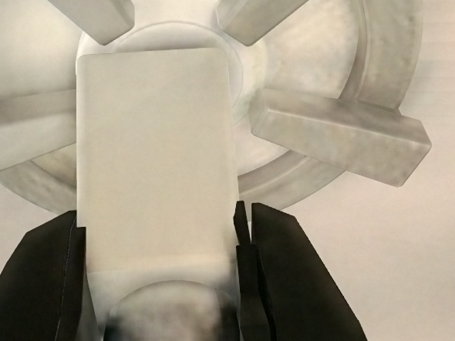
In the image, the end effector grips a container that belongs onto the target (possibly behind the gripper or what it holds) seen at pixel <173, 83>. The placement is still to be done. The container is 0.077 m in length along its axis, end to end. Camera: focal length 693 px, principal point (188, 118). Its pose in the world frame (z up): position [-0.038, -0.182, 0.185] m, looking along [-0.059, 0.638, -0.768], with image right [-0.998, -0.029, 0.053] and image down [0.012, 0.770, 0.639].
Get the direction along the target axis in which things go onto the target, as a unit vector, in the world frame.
[0.00, 0.00, -1.00]
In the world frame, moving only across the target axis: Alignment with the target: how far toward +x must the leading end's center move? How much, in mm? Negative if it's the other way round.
-4.8
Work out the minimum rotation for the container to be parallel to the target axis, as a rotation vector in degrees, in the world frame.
[4, 1, 0]
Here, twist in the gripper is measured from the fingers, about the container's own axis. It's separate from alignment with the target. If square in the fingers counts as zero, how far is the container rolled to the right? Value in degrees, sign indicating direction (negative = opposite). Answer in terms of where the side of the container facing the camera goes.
+1
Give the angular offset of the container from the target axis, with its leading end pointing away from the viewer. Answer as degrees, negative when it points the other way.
-4
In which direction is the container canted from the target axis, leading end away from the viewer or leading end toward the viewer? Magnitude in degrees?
4 deg toward
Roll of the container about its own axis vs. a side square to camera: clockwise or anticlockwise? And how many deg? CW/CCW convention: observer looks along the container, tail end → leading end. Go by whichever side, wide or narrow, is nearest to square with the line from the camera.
1 deg anticlockwise
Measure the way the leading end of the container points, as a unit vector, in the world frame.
[0.01, -0.08, -1.00]
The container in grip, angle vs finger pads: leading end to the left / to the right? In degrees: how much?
0 deg
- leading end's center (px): (155, 105)
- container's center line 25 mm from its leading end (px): (158, 182)
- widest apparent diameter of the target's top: 140 px
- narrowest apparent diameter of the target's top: 112 px
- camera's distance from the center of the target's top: 17.8 cm
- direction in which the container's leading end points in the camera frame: [-0.07, -0.69, 0.72]
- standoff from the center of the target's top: 8.8 mm
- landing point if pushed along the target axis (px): (154, 83)
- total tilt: 4 deg
